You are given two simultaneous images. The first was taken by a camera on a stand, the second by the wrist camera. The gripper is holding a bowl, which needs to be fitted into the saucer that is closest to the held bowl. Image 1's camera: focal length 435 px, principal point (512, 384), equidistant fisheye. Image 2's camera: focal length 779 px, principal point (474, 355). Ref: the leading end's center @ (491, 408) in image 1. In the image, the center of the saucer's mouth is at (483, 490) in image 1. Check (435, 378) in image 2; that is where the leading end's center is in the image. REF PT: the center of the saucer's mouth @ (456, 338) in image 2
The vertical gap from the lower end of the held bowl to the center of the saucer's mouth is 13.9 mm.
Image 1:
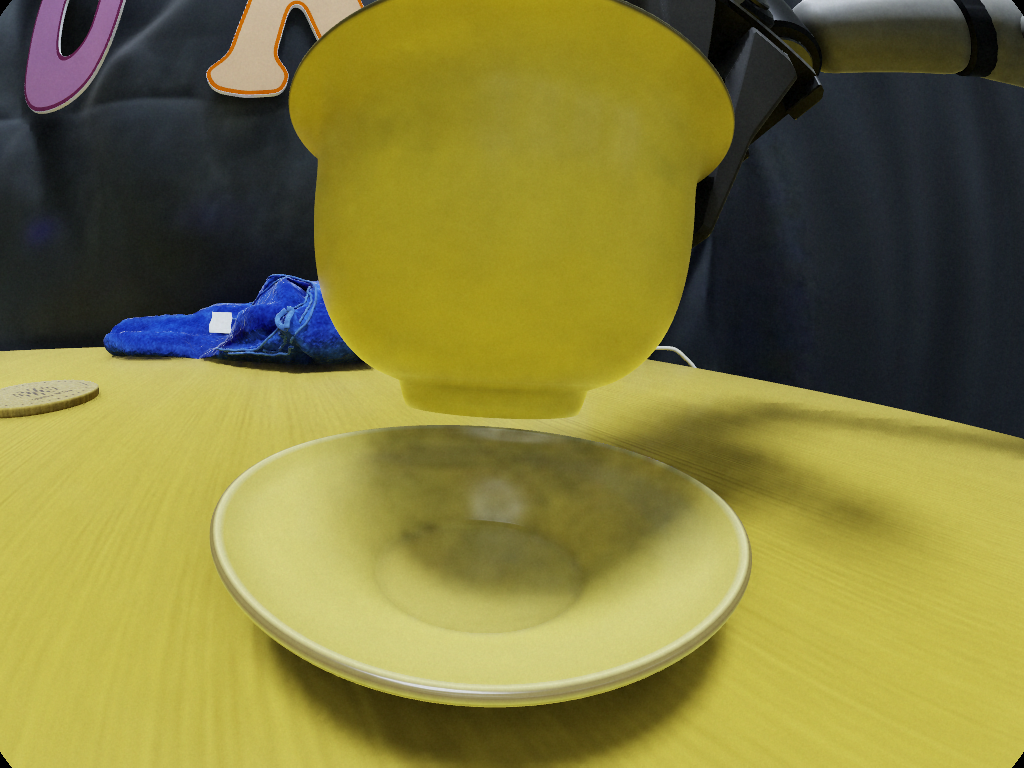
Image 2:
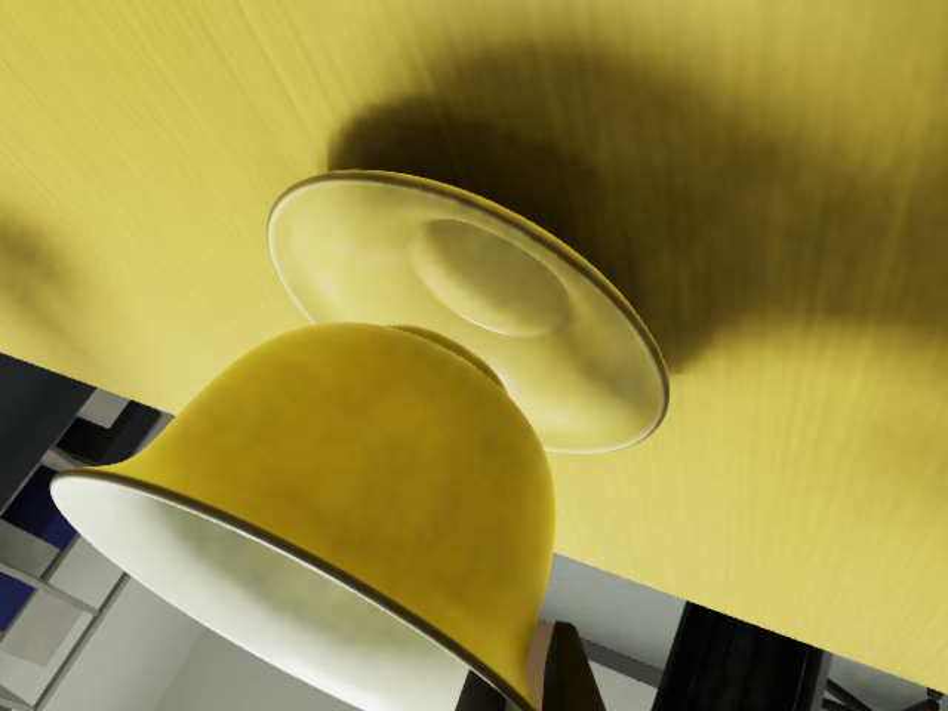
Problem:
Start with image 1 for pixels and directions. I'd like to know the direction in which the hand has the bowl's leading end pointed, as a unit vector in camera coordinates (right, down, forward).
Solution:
[-0.07, 1.00, 0.04]
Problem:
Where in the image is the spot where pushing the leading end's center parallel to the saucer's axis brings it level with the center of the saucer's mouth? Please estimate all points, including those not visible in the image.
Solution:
(487, 476)
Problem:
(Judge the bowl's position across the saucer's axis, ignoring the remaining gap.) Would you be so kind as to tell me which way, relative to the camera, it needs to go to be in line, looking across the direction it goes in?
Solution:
Toward the camera
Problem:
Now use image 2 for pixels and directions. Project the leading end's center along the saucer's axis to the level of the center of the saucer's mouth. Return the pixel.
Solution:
(464, 325)
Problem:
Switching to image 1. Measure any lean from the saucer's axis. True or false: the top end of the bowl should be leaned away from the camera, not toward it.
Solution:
False
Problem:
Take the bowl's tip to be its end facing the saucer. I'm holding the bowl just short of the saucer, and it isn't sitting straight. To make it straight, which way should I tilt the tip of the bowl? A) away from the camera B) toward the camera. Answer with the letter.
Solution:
A
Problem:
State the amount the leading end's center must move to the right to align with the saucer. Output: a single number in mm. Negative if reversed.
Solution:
-0.5
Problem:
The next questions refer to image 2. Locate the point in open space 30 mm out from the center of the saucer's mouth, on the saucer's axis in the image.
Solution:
(393, 453)
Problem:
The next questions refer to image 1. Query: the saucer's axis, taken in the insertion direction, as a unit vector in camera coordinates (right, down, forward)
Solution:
[-0.07, 0.99, 0.15]
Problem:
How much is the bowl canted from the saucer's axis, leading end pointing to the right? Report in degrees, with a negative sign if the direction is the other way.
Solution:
0
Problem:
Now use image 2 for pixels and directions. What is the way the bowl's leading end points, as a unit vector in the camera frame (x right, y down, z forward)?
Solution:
[0.39, -0.75, 0.53]
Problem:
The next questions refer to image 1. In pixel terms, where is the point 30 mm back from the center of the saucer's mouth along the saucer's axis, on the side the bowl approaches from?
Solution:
(494, 325)
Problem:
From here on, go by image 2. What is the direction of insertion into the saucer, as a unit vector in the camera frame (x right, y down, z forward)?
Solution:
[0.42, -0.80, 0.44]
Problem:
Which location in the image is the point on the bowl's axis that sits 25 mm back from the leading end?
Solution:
(380, 480)
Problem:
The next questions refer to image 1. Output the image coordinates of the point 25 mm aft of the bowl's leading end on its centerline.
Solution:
(500, 279)
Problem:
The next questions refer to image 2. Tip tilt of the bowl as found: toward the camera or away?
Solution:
As found, the tip is tilted 6° away from the camera.
